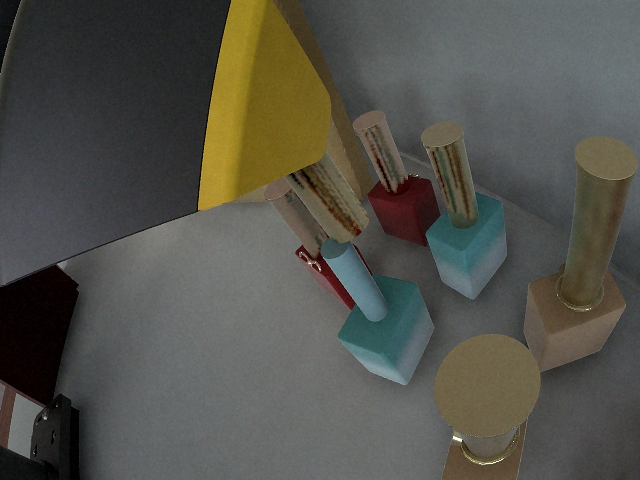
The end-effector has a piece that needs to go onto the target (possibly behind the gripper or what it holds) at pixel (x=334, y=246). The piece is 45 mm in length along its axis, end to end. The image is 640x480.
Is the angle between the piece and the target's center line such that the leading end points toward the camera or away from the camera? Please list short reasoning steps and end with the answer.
If it were straight, the piece would be seen about 50° from end-on
It's seen about 62° from end-on
Its back end leans 62 - 50 = 12° away from the camera, so its leading end points toward the camera
So: toward
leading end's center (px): [350, 227]
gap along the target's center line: 2.1 mm
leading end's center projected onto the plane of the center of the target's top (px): [352, 232]
